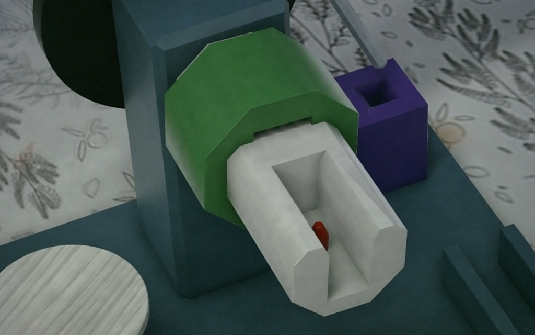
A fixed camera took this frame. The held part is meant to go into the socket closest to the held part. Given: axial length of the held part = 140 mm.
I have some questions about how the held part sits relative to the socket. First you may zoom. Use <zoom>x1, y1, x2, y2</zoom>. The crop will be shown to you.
<zoom>290, 0, 460, 170</zoom>
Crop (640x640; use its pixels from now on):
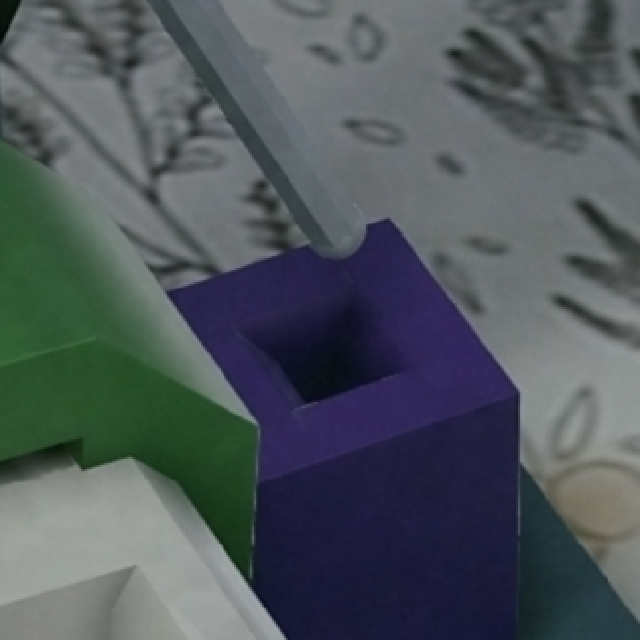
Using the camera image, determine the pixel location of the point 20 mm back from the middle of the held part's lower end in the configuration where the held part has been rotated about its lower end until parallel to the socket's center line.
(345, 71)
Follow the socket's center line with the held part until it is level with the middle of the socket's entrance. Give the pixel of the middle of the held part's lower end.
(347, 349)
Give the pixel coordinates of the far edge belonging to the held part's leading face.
(344, 224)
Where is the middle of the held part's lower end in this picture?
(346, 245)
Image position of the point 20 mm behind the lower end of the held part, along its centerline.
(258, 113)
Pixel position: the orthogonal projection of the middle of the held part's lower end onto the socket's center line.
(322, 243)
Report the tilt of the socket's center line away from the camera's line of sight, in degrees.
47.2
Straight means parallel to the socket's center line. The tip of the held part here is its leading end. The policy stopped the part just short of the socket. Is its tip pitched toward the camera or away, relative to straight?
Its tip is pitched away from the camera.
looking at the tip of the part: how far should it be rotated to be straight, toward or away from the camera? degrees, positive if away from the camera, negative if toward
-10.4°
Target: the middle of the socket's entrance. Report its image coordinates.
(323, 346)
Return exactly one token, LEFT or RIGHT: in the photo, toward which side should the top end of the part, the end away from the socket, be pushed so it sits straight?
RIGHT
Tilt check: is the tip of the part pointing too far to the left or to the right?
right
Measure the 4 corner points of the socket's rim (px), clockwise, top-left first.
(238, 327), (352, 289), (409, 366), (293, 405)
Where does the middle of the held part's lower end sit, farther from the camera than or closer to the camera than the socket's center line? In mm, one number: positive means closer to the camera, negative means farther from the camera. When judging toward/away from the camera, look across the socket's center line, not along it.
0.3
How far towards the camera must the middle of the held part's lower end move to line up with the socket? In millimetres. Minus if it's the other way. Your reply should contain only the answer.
-0.3
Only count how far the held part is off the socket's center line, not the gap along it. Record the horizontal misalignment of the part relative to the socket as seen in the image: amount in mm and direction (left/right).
2.1 mm right
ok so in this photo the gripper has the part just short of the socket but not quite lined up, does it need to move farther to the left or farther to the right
farther to the left
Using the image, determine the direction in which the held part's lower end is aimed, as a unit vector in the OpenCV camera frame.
[0.42, 0.53, 0.74]
